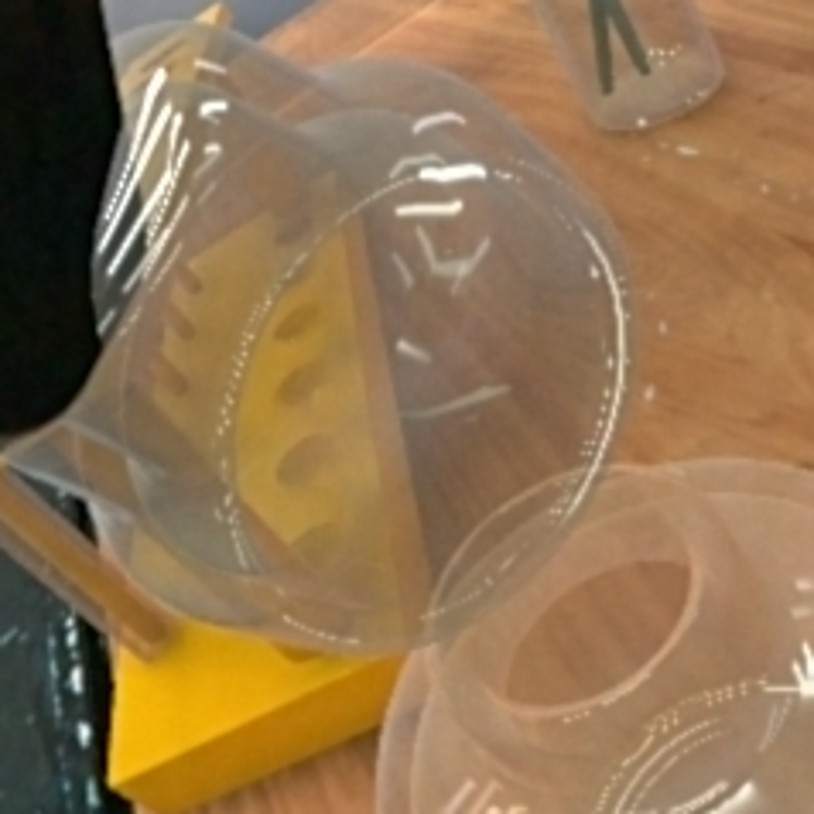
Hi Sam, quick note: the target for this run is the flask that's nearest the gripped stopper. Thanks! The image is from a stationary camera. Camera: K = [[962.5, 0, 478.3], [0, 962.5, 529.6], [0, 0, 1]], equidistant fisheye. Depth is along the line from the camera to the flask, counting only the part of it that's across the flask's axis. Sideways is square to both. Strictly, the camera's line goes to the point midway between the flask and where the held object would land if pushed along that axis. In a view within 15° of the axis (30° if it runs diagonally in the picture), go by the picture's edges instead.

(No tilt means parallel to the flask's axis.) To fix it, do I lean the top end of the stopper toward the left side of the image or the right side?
Right side
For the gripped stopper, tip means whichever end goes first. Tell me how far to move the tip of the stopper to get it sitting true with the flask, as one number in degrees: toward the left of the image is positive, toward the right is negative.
18°
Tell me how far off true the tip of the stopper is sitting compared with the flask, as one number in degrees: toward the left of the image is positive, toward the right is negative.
-18°
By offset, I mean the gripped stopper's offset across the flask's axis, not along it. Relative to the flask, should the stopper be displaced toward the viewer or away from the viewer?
Toward the viewer
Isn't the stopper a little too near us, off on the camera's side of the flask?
No
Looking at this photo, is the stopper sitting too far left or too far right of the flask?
It's sitting too far left.
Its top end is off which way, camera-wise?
Toward the camera.
